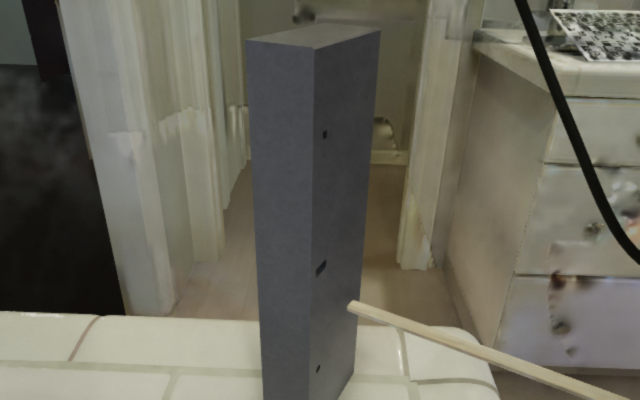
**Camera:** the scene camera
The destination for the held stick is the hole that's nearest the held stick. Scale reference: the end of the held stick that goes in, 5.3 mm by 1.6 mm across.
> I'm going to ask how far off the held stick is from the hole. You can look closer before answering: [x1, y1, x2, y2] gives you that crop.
[280, 200, 460, 380]
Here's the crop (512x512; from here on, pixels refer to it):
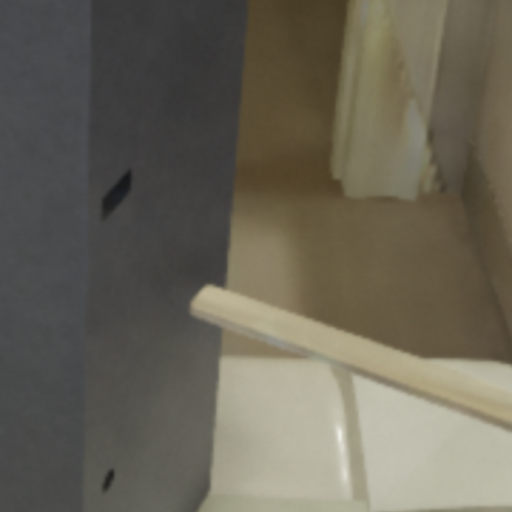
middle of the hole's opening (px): (116, 195)
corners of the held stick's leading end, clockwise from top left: (208, 282), (207, 292), (186, 315), (188, 305)
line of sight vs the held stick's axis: 73.0°
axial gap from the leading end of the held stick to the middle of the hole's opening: 11 mm

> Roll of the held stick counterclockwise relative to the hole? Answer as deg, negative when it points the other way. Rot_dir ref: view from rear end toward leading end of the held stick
-6.7

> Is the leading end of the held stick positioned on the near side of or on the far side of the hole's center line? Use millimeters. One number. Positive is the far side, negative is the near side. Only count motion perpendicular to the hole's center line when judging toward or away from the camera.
5

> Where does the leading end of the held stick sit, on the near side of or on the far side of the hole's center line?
far side
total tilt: 0.9°
